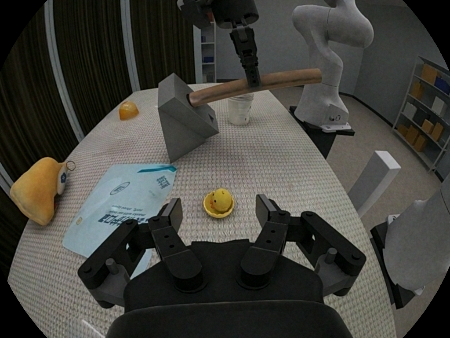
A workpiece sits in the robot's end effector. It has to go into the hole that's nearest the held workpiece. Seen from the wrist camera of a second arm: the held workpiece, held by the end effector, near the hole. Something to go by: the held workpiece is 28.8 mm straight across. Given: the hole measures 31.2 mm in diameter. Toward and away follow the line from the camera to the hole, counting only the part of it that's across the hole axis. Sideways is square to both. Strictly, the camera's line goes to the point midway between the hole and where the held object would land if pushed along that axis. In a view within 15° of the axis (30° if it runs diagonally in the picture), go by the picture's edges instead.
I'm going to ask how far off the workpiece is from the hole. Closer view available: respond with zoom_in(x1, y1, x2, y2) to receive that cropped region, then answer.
zoom_in(170, 40, 270, 140)
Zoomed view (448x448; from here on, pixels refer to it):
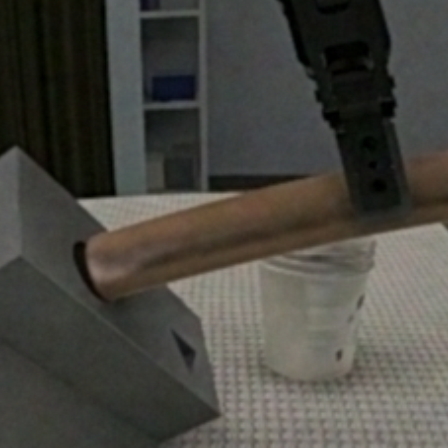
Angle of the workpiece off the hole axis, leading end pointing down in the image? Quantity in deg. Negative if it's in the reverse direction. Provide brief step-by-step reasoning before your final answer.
Leading end at (99, 269)
50 mm back along its center line: (210, 237)
If it were straight, that would be at (200, 214)
The difference has a component of 25.0 px down in the image
At about 2.4 px/mm, that's 25.0 / 2.4 = 10.4 mm
Its rear end leans asin(10.4 / 50) = 12° that way, so its leading end points up in the image
Answer: -12
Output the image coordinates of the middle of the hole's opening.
(94, 272)
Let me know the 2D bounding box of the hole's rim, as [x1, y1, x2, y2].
[72, 241, 114, 303]
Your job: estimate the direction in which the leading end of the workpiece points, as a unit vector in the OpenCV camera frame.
[-0.95, 0.14, 0.26]
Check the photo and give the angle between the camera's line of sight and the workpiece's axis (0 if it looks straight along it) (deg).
69°
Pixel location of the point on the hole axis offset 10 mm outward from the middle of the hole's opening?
(113, 261)
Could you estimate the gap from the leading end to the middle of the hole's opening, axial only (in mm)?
2.9 mm
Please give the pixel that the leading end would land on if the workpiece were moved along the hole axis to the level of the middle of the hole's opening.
(93, 272)
